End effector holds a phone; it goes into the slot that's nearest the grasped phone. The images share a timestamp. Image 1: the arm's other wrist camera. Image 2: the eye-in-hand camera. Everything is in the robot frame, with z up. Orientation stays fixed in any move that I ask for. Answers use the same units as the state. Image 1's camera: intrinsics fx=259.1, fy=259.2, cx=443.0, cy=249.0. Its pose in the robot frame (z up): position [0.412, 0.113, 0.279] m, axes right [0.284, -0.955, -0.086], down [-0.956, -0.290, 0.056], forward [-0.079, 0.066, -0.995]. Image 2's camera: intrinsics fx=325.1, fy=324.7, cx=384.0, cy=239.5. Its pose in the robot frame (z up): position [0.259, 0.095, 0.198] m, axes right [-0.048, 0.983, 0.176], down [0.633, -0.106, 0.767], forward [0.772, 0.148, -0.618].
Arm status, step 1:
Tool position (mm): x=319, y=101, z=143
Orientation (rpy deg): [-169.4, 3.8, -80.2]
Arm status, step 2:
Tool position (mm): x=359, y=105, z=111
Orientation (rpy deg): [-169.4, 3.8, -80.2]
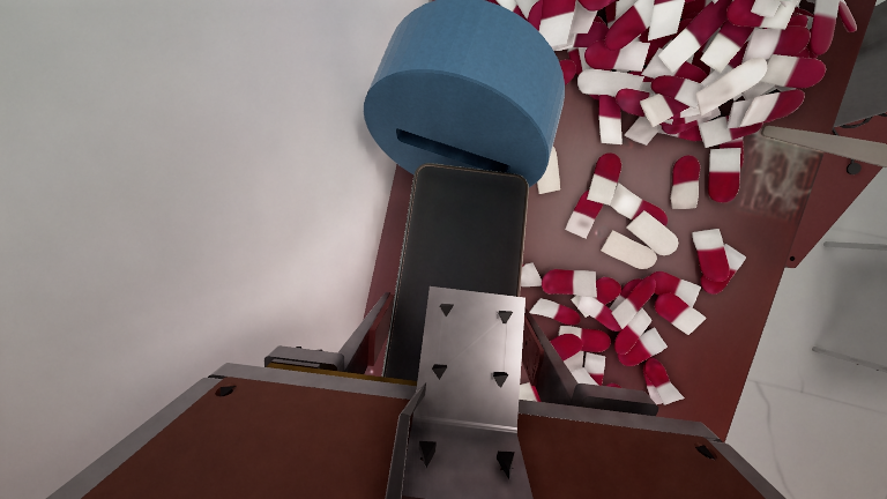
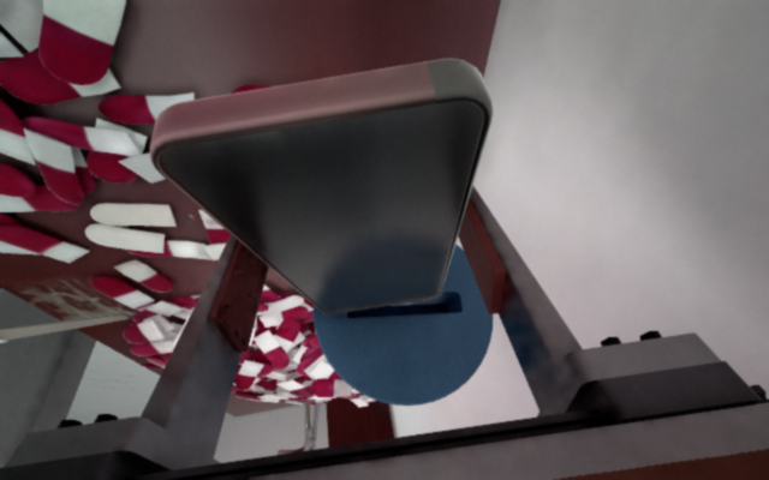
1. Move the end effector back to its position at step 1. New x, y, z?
x=319, y=101, z=143
